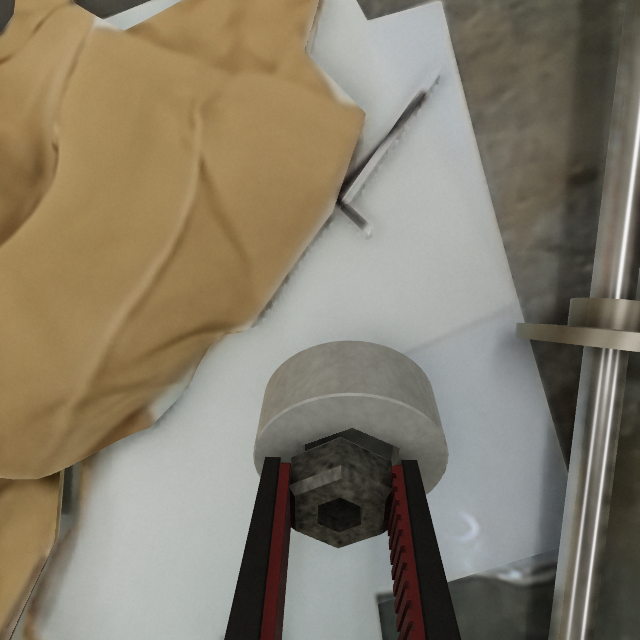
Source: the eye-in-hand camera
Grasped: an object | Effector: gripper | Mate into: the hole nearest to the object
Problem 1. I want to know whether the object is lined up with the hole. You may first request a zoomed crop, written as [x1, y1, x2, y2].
[240, 390, 450, 600]
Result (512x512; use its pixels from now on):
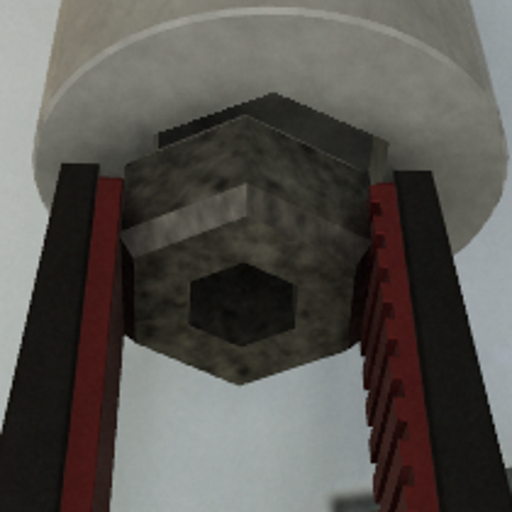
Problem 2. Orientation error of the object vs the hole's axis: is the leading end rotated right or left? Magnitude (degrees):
left, 0.1°
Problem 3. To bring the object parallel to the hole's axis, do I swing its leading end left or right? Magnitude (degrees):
right, 0.1°
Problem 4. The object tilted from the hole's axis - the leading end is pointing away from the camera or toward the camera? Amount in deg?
away, 7.4°
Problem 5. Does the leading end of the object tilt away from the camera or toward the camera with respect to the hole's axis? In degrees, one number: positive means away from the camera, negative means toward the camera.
7.4
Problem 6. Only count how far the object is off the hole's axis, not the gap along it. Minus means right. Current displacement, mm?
4 mm
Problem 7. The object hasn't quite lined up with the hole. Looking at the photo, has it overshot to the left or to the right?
It has overshot to the left.
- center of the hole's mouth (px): [268, 181]
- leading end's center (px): [241, 206]
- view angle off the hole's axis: 53.1°
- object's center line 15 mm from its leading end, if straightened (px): [242, 312]
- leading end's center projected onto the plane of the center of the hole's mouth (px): [241, 180]
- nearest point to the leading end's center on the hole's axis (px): [268, 207]
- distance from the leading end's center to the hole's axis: 4 mm
